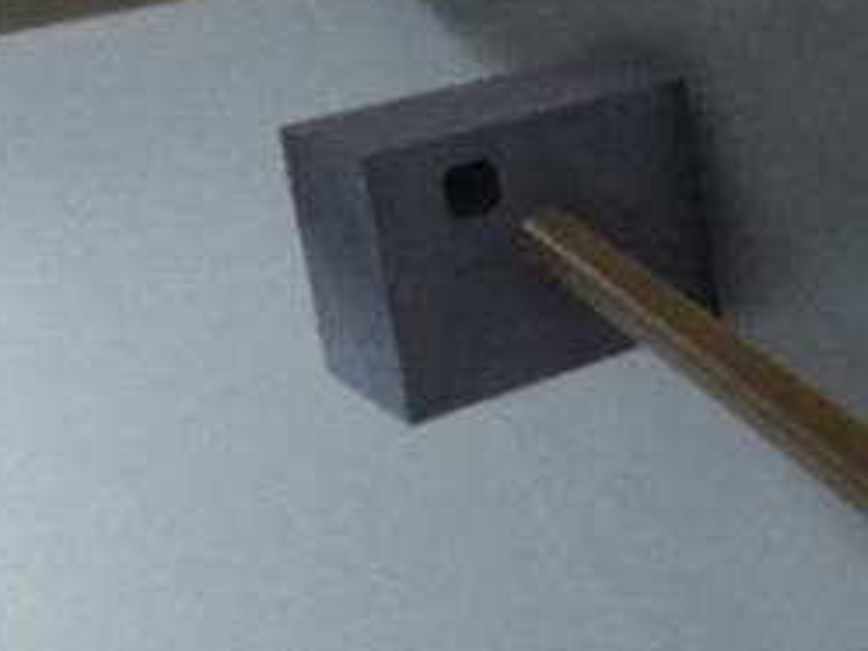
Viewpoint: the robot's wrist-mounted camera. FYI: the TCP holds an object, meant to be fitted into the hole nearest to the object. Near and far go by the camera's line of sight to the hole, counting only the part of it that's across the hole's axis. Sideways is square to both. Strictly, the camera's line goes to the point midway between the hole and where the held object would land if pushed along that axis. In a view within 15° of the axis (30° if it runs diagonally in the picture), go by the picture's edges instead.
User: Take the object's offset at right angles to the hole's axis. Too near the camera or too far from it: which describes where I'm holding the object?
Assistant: Too far from it.
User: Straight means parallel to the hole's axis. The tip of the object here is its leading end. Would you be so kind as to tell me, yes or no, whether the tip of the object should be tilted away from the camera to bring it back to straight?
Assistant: No
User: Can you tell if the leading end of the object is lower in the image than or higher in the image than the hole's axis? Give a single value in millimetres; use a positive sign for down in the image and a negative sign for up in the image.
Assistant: 2.0
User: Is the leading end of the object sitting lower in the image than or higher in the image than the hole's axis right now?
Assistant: lower
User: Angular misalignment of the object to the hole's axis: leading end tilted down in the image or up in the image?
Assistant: up
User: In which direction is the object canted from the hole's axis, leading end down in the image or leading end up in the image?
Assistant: up
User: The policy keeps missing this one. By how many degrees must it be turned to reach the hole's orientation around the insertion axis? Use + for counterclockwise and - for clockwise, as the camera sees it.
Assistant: -8°
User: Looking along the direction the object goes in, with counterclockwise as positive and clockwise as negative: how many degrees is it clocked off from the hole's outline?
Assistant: 8°
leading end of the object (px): x=543, y=231
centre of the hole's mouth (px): x=472, y=189
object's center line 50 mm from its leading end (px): x=697, y=345
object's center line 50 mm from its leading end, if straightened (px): x=730, y=302
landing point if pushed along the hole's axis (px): x=505, y=217
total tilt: 7°
